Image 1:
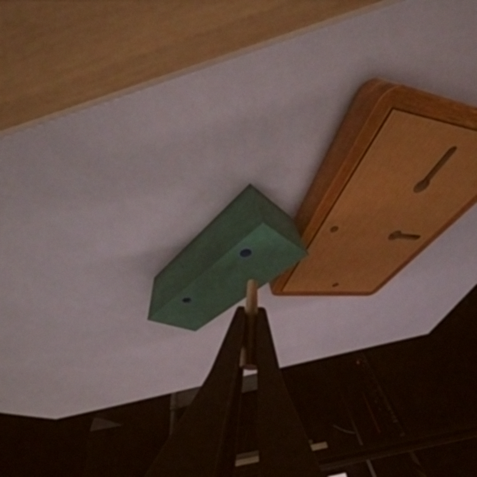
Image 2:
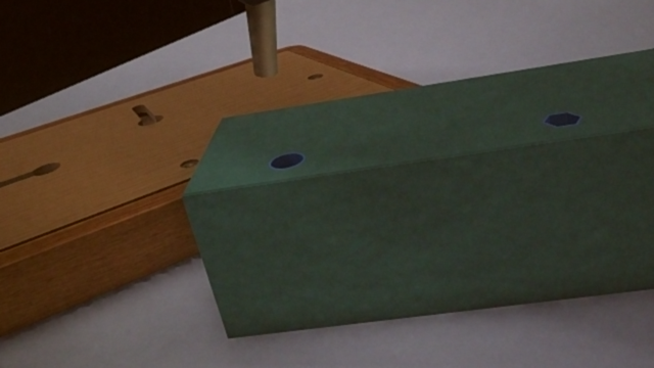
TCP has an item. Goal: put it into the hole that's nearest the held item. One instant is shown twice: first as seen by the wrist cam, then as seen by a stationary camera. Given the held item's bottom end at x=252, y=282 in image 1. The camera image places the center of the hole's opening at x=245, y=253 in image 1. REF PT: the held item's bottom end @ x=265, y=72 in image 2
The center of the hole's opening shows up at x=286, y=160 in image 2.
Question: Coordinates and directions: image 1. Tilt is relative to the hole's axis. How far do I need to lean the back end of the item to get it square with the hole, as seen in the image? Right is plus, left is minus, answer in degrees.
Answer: 12°
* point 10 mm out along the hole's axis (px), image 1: x=248, y=266
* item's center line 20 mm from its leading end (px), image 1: x=251, y=318
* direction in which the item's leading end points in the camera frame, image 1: [0.08, -0.71, 0.70]
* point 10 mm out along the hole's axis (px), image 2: x=277, y=120
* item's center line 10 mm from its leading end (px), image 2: x=262, y=26
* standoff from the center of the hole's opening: 20.9 mm
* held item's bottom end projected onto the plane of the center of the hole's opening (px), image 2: x=286, y=160
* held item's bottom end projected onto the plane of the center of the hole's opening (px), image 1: x=246, y=253
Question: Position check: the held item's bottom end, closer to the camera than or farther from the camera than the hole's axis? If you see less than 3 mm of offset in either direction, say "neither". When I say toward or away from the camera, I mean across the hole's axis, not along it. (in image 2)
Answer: neither
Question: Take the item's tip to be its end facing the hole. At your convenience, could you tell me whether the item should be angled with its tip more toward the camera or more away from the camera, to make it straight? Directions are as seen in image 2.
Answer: Toward
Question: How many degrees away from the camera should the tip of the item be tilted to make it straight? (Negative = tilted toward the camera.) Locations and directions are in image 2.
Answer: -10°
